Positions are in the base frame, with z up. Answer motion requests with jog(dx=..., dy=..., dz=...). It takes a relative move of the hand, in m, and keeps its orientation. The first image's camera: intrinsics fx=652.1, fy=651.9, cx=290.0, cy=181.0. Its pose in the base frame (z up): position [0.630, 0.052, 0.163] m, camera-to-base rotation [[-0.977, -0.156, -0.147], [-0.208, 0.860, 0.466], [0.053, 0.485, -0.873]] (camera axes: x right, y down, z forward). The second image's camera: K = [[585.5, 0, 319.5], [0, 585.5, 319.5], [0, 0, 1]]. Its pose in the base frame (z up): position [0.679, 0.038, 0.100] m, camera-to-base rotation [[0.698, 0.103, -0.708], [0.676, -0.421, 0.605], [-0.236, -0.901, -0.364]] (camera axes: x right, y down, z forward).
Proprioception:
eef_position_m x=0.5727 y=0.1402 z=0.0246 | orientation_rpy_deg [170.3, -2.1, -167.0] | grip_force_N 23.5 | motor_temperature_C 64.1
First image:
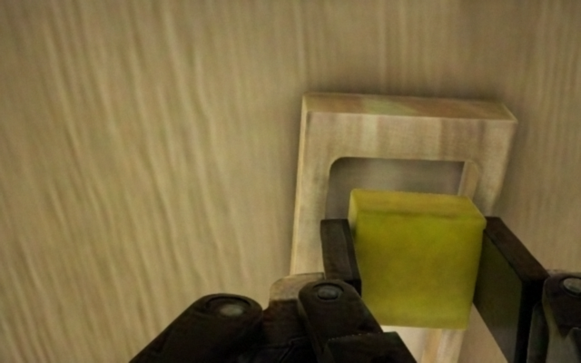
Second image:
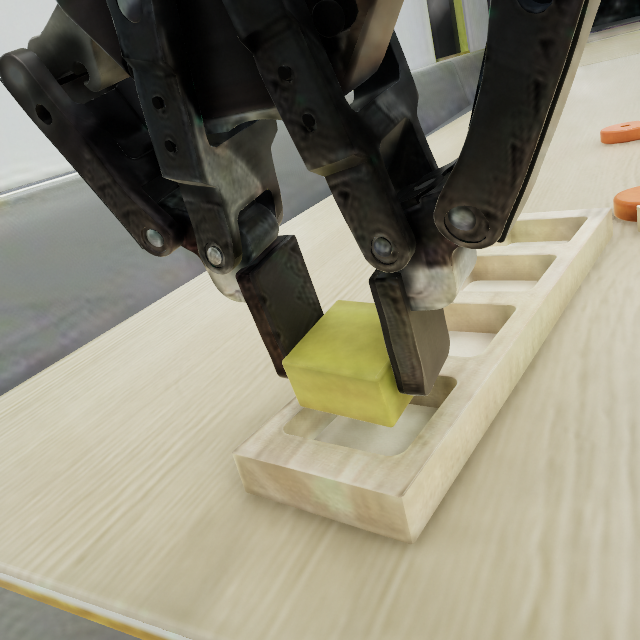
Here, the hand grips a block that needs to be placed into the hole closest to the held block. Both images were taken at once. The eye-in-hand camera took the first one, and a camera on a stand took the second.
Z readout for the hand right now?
0.0246
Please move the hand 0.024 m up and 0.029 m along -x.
jog(dx=-0.0290, dy=0.0000, dz=0.0240)
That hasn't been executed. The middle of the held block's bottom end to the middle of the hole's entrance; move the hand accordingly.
jog(dx=0.0018, dy=-0.0036, dz=-0.0051)
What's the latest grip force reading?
23.5 N
